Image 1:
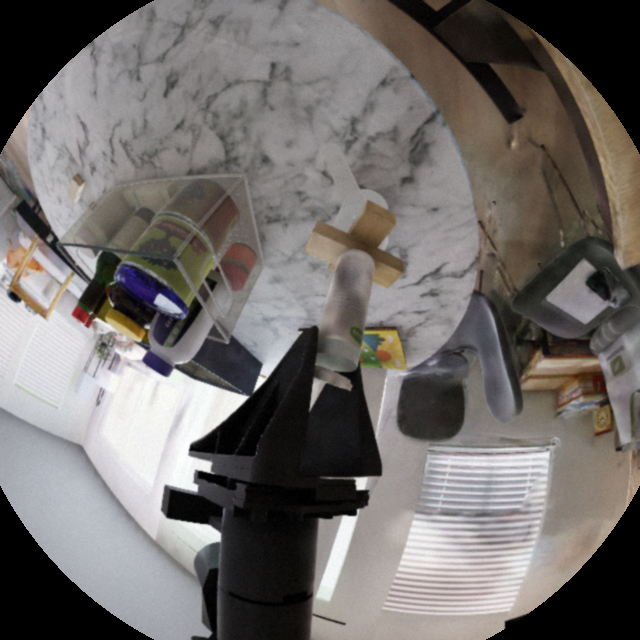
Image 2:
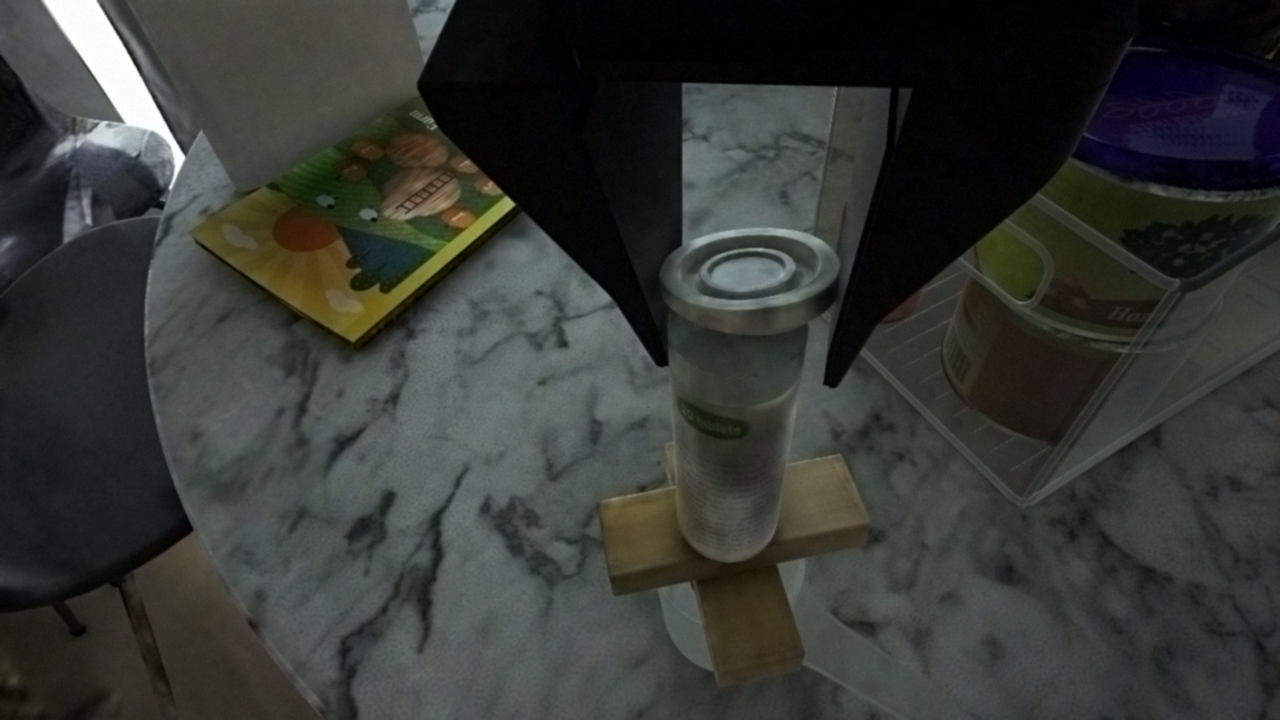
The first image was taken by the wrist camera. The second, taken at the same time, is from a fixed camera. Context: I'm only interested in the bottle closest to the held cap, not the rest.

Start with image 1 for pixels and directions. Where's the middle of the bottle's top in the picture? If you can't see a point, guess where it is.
(333, 363)

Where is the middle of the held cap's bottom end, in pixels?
(325, 370)

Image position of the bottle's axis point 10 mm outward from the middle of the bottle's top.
(329, 379)

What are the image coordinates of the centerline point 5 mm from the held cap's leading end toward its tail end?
(322, 378)

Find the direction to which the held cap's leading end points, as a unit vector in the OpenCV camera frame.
[0.35, -0.89, 0.29]

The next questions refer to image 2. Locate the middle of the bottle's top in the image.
(737, 323)

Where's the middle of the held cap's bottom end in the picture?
(748, 294)

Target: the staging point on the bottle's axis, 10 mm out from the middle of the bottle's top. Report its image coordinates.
(739, 287)

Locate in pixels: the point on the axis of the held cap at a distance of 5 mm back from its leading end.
(749, 272)

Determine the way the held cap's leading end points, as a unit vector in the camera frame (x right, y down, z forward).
[0.06, 0.80, 0.60]

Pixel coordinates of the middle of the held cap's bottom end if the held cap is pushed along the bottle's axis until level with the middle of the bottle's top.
(747, 312)

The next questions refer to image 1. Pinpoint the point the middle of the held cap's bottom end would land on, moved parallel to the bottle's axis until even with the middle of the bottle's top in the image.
(327, 362)

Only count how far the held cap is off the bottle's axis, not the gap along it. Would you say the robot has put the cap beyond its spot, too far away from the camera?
Yes

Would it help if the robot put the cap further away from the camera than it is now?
No

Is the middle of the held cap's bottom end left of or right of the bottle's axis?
Left

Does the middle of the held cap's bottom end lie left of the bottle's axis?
Yes

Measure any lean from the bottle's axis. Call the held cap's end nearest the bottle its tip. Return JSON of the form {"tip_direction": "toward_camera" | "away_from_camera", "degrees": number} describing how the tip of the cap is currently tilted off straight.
{"tip_direction": "toward_camera", "degrees": 11}
